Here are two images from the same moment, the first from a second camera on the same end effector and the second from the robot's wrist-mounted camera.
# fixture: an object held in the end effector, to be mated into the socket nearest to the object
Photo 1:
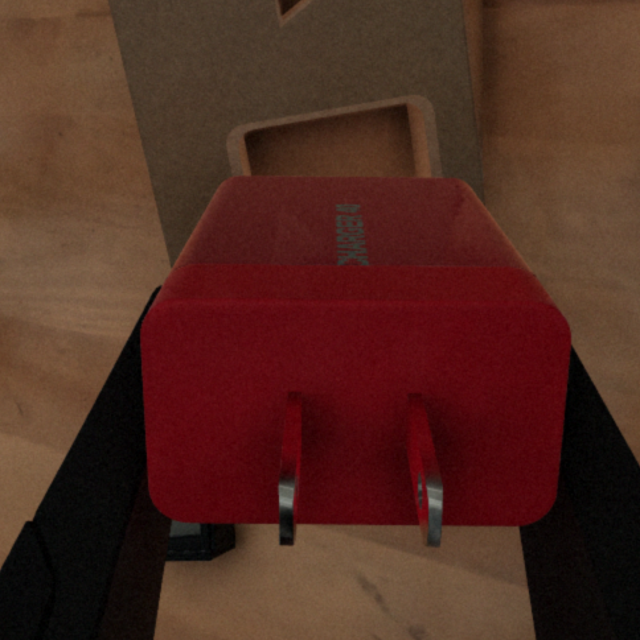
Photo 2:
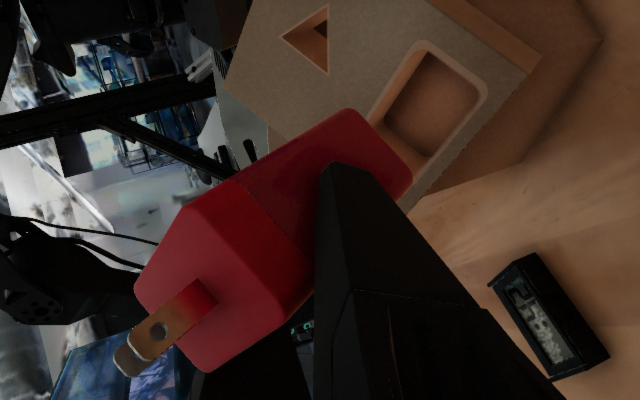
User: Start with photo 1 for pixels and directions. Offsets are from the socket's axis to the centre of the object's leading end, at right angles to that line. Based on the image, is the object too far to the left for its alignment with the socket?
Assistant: Yes
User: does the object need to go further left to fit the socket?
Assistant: no
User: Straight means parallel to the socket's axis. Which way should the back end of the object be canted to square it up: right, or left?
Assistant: It should be canted right.
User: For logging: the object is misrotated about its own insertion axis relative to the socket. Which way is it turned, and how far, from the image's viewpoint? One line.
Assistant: clockwise 10 degrees
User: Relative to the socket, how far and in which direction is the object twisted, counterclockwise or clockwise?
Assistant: It's twisted 10° clockwise.
